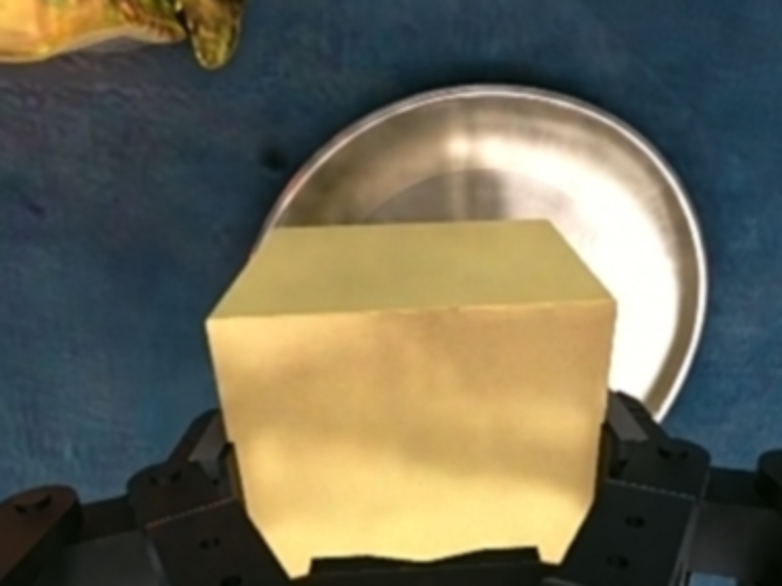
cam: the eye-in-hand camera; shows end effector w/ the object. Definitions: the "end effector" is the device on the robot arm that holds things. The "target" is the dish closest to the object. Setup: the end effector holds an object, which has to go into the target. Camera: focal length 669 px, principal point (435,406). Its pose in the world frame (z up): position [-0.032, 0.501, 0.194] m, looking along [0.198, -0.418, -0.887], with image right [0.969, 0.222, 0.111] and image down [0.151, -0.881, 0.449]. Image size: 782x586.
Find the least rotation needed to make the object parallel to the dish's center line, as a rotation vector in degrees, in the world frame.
[-1, 3, 0]
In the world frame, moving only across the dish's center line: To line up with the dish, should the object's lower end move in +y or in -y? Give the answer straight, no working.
+y
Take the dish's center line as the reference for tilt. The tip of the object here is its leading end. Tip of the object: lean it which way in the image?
Left
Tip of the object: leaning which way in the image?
Right
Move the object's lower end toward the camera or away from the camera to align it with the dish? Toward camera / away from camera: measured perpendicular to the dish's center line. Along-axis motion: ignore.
Away
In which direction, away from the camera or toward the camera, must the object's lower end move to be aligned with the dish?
Away
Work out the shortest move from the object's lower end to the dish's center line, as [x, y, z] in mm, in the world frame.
[19.0, 3.4, 0.0]
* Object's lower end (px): (416,348)
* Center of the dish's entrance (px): (482,344)
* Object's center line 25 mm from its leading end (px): (419,386)
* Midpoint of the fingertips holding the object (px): (418,416)
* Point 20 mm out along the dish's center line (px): (495,372)
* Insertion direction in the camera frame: [-0.11, -0.45, 0.89]
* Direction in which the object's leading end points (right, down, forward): [-0.05, -0.46, 0.89]
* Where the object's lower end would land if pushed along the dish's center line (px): (415,343)
